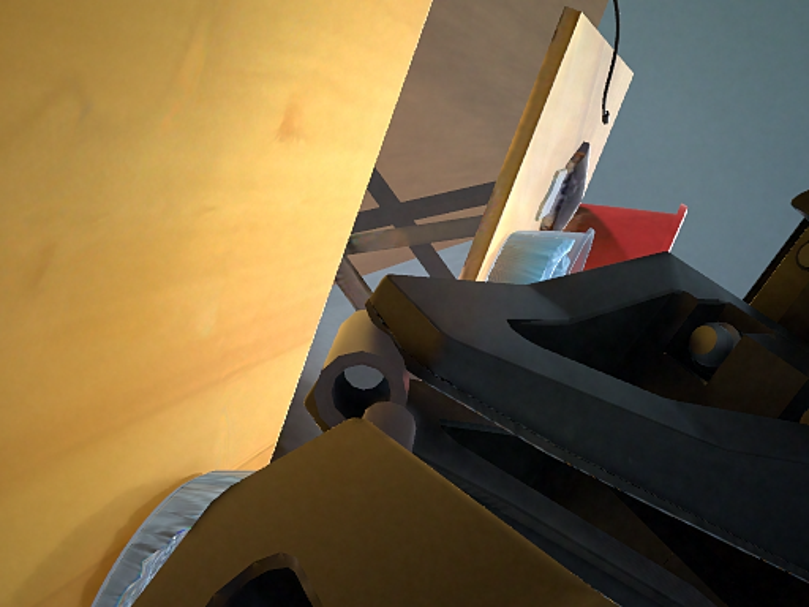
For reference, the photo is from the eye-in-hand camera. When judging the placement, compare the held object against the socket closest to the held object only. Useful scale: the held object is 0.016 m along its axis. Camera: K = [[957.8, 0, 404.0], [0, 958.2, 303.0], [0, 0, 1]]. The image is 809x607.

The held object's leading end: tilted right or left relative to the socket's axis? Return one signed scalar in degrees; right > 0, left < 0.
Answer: 3.6
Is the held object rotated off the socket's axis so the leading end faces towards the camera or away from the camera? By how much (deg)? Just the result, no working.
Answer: 20.3° towards
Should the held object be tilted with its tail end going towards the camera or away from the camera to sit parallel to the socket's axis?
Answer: towards
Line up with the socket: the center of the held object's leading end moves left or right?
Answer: left
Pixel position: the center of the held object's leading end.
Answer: [388, 423]
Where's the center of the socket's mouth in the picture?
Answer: [360, 396]
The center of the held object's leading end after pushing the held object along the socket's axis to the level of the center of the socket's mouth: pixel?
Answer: [392, 398]
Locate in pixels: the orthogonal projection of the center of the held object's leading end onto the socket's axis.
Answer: [353, 421]
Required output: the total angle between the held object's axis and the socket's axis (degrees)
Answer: 20.6
